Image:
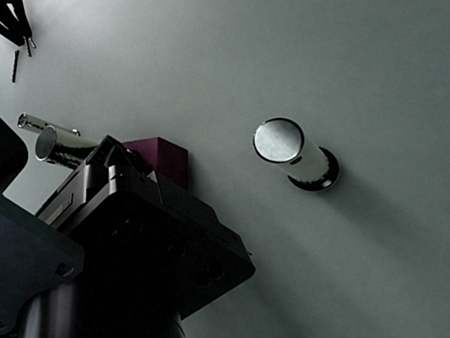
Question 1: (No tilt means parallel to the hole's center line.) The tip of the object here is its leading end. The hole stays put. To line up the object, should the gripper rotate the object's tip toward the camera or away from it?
Rotate the tip 5° away from the camera.
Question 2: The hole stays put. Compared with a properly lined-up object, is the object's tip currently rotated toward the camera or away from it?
The tip is rotated 5° toward the camera.
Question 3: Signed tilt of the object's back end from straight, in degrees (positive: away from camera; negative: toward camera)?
+5°
